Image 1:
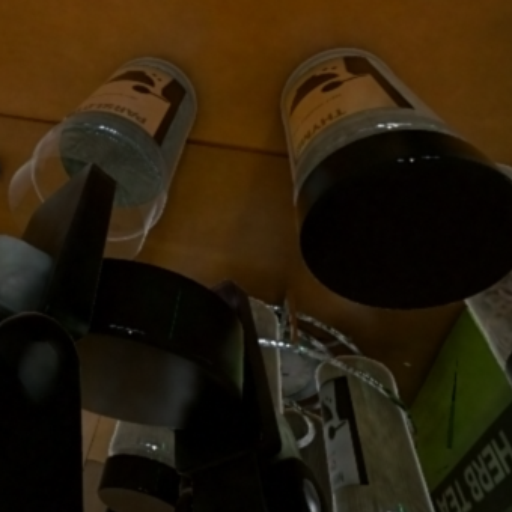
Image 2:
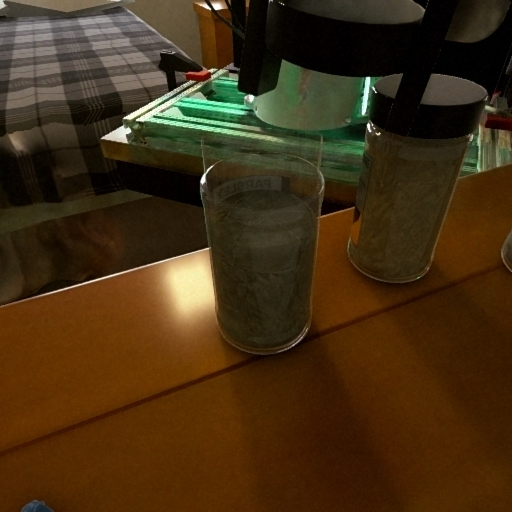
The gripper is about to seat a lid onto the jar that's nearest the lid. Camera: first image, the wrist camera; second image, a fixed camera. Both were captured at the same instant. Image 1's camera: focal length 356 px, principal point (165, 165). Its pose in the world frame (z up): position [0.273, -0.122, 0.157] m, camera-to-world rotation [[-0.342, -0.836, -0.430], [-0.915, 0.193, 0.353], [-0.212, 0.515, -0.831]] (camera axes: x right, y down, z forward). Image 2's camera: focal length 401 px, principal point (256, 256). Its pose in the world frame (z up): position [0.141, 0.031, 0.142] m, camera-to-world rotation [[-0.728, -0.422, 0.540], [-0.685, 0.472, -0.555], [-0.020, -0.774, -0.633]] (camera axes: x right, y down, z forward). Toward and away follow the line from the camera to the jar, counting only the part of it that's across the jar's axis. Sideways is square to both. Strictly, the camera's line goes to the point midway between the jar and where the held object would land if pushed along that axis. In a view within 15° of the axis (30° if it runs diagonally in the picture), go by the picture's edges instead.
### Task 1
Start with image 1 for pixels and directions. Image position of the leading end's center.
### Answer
(135, 321)

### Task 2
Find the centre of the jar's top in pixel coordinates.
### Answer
(94, 189)

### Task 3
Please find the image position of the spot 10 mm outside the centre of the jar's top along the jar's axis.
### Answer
(81, 209)

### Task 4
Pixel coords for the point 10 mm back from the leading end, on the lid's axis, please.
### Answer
(123, 372)

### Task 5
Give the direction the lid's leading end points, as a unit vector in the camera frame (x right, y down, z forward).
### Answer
[0.17, -0.63, 0.76]

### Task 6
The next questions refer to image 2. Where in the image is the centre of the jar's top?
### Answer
(262, 176)

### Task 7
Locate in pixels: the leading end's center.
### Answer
(337, 48)

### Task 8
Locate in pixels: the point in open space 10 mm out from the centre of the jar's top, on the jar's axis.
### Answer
(261, 149)

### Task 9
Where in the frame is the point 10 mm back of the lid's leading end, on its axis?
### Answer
(345, 10)

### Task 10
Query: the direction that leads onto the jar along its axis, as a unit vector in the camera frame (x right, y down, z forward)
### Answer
[0.02, 0.77, 0.63]

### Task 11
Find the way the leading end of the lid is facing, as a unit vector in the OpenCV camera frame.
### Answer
[-0.08, 0.70, 0.71]

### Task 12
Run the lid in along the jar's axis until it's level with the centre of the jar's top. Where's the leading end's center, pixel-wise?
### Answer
(326, 165)

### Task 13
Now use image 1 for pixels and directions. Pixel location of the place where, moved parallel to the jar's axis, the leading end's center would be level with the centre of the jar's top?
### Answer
(171, 209)

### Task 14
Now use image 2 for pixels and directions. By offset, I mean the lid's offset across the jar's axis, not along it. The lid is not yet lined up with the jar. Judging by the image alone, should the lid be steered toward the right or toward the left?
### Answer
Toward the left

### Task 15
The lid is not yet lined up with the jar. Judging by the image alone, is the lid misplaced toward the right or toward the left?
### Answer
Toward the right

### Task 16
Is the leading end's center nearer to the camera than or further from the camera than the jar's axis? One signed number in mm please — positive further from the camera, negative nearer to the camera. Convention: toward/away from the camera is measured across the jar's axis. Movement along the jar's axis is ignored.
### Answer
9.8

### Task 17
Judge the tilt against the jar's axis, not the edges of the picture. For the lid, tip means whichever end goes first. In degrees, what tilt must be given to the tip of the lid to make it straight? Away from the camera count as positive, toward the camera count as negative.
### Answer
-5.6°

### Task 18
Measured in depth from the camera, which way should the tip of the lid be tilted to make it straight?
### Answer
Toward the camera

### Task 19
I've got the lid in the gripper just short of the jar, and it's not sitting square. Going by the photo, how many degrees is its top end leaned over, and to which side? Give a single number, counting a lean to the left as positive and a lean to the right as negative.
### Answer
-6.3°

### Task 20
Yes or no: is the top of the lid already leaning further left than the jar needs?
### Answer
no
